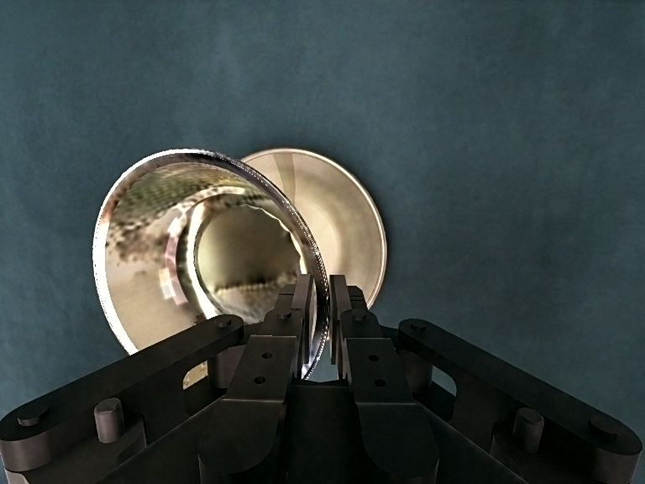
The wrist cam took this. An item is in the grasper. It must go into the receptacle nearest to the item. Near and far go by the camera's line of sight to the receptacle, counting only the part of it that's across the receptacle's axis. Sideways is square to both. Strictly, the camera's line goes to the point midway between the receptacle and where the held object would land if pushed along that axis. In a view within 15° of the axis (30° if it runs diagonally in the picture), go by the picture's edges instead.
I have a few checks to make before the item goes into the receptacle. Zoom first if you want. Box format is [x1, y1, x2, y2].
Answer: [90, 60, 470, 440]
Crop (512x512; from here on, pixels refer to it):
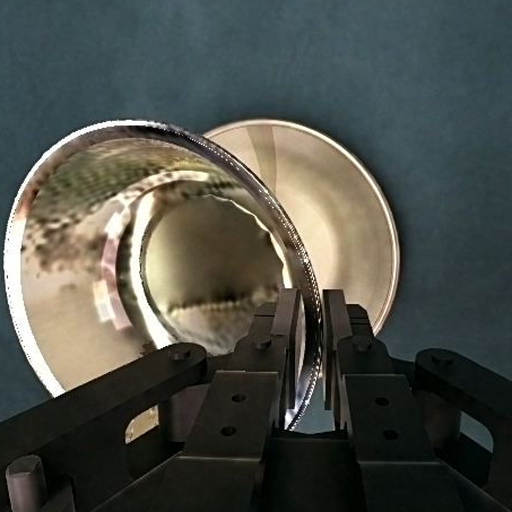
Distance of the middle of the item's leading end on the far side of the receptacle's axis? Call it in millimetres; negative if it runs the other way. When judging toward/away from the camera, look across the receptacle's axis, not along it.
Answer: 9
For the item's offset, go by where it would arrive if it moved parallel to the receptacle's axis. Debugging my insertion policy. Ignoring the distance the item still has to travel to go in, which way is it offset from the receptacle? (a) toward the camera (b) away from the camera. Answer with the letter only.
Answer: b
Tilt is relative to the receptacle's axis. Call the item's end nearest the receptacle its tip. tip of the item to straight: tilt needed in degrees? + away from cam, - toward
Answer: +5°
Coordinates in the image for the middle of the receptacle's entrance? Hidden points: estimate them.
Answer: (261, 257)
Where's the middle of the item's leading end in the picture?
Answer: (210, 276)
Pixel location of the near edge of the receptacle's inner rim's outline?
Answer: (377, 198)
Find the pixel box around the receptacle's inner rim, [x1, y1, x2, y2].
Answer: [148, 124, 392, 377]
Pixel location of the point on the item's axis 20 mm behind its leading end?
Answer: (184, 290)
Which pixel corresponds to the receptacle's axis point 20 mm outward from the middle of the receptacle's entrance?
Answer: (246, 265)
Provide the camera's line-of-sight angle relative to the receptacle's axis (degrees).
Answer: 24
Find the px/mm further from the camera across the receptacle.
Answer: 1.8
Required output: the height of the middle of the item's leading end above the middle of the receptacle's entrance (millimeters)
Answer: 37
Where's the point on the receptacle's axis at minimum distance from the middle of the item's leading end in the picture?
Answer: (230, 274)
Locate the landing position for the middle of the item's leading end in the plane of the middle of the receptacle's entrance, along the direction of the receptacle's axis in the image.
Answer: (244, 260)
